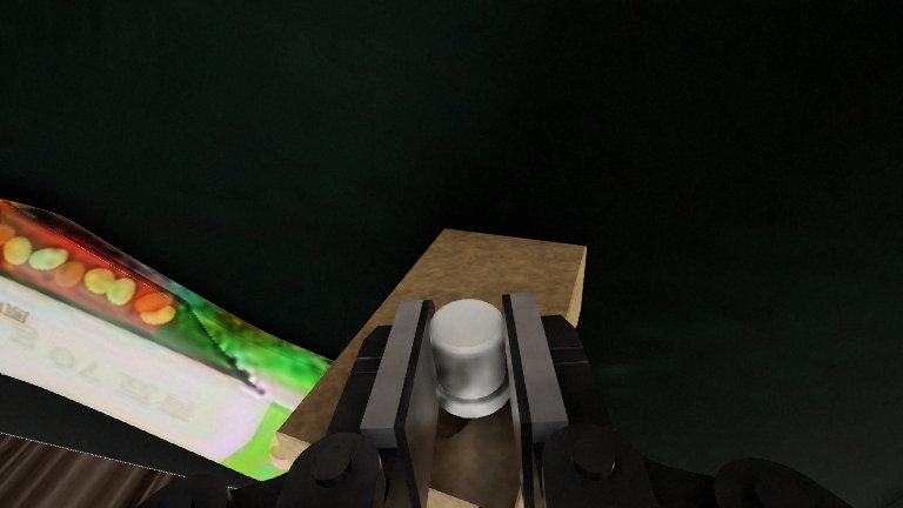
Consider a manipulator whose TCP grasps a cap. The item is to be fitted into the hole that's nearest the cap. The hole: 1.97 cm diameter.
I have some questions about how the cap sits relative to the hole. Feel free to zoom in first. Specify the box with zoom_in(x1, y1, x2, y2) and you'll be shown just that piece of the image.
zoom_in(360, 238, 630, 508)
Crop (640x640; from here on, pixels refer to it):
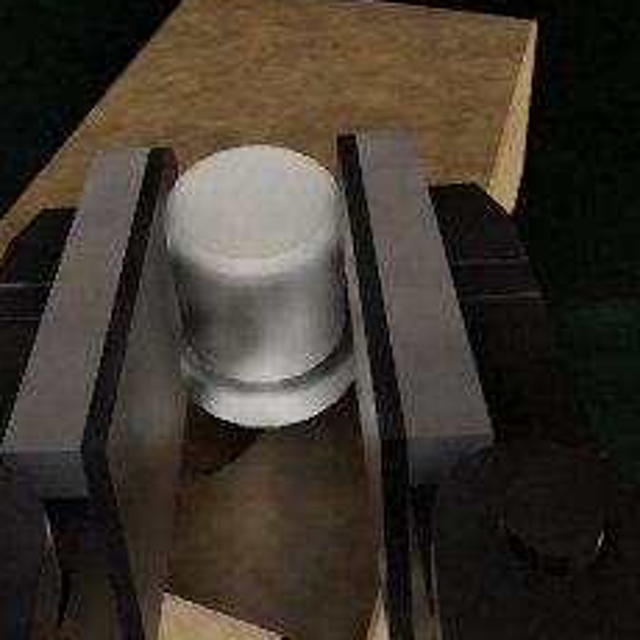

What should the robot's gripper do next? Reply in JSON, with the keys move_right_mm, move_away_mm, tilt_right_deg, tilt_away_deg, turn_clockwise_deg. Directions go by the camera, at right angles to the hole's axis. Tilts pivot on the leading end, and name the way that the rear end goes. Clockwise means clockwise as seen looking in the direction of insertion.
{"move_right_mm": -9.5, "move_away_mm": -1.0, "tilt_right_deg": 1, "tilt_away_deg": 3, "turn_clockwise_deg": 0}

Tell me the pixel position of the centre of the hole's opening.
(171, 390)

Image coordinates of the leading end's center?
(266, 343)

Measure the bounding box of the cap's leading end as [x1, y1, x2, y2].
[170, 269, 363, 429]

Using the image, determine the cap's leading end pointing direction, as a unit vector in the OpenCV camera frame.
[0.09, 0.81, 0.58]

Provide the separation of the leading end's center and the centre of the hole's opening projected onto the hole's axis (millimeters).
3.7

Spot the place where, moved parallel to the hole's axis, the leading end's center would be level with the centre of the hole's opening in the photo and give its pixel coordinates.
(268, 369)

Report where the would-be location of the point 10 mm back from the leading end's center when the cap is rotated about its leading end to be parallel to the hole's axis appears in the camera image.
(259, 267)
